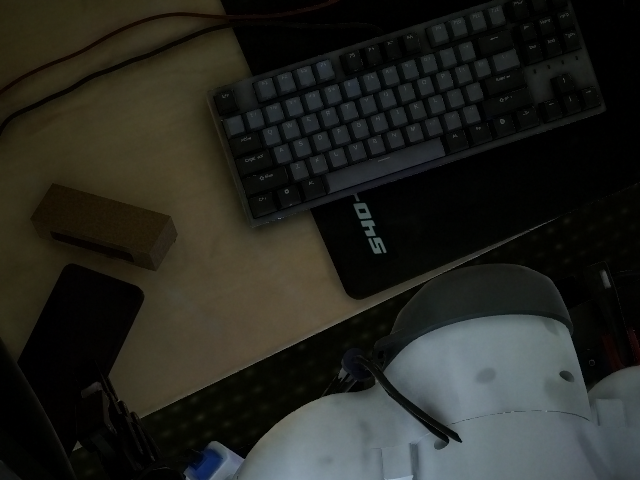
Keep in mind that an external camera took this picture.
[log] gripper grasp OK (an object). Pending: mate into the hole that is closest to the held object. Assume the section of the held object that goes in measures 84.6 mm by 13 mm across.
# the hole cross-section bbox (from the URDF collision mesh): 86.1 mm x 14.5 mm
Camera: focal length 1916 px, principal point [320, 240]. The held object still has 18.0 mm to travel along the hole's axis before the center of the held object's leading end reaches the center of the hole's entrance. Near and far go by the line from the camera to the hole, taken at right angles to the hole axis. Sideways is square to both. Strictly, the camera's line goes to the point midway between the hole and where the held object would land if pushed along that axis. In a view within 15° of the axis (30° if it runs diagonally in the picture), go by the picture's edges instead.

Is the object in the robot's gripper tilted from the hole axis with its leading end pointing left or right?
Left
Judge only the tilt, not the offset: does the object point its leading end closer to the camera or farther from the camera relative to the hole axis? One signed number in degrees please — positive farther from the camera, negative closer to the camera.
-15
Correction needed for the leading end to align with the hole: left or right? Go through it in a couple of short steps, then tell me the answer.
Leading end at [106, 275], hole at [91, 246]
Gap along the axis ≈ 18.0 mm
Pushed straight in, it lands at [116, 260]
Its miss has a component of 28.3 px right
Scale that way ≈ 1.13 px/mm
Offset = 28.3 / 1.13 = 25.0 mm
=> Left
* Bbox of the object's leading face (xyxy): [71, 262, 143, 289]
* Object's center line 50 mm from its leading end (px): [82, 326]
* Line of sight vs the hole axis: 65°
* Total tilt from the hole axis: 16°
